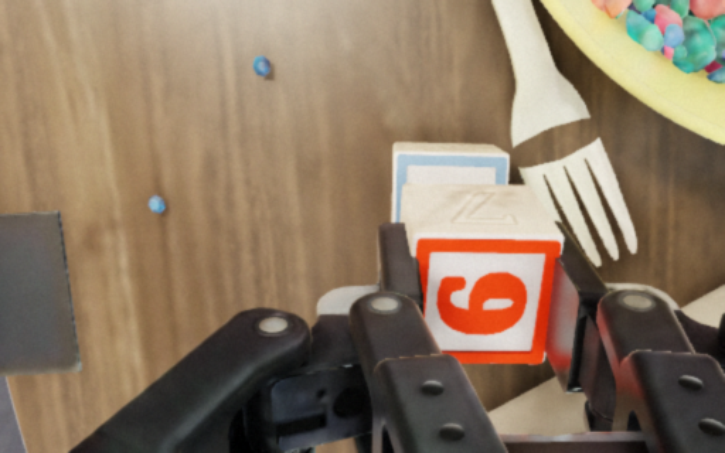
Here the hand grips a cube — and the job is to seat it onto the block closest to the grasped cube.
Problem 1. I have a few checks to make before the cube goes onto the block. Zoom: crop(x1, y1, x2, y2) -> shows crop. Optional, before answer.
crop(350, 90, 630, 370)
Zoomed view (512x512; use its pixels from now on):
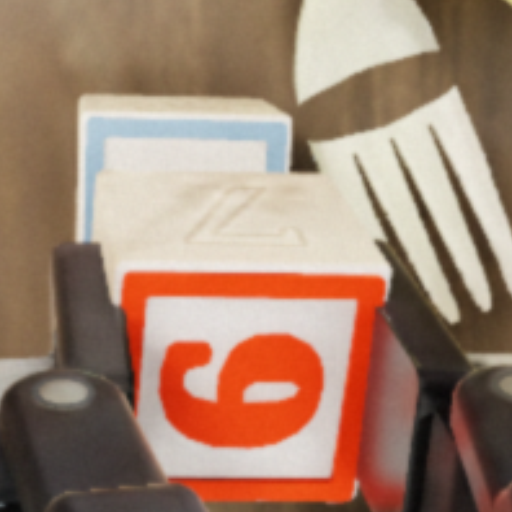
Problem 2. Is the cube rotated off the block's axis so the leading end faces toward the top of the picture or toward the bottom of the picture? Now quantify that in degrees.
up, 13°
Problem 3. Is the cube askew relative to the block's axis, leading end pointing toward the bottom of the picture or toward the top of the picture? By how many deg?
up, 13°
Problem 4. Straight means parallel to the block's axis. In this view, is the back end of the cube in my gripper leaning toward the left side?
No
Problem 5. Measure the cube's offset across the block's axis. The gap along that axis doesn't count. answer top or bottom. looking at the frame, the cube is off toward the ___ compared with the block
bottom
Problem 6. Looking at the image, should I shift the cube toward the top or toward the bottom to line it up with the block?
Shift it toward the top of the image.
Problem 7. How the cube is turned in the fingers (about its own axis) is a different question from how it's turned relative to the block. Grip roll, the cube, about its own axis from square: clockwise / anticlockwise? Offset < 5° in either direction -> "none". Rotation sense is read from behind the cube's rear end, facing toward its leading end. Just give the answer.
none
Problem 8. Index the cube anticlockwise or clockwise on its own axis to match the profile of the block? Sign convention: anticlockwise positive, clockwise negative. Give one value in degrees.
1
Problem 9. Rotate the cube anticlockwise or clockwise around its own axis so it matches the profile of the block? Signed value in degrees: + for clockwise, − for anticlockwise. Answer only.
-1
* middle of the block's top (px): (183, 220)
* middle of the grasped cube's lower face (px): (203, 278)
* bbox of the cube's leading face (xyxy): [82, 167, 332, 381]
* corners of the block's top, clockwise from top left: (85, 116), (289, 120), (279, 321), (80, 317)
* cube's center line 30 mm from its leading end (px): (243, 391)
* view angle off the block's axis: 11°
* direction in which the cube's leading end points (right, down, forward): [-0.03, -0.40, 0.92]
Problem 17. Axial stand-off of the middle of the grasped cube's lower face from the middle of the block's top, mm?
Unclear from nearly end-on: roughly 7 to 28 mm. A look from the side would settle it.
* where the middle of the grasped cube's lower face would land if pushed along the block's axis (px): (191, 254)
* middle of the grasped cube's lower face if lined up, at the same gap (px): (194, 240)
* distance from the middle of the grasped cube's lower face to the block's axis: 5.1 mm
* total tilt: 13°
